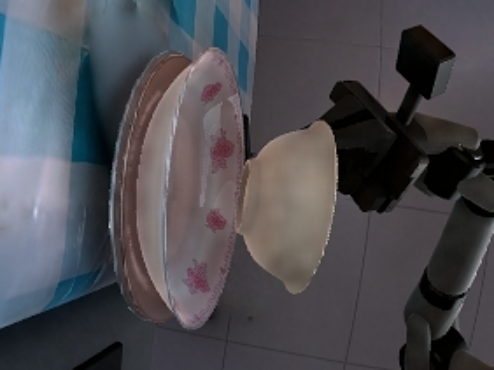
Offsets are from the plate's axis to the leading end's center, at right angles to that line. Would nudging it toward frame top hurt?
No
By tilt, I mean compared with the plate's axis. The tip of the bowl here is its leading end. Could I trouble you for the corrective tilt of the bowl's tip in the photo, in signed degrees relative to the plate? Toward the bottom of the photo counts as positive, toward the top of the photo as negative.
+3°
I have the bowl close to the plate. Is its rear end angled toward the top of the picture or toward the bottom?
Bottom
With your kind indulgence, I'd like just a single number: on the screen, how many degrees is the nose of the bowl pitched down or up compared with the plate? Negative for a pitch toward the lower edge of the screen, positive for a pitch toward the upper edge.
+3°
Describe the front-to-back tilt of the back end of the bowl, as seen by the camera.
Leaning away from the camera
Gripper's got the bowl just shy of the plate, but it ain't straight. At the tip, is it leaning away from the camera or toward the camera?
Toward
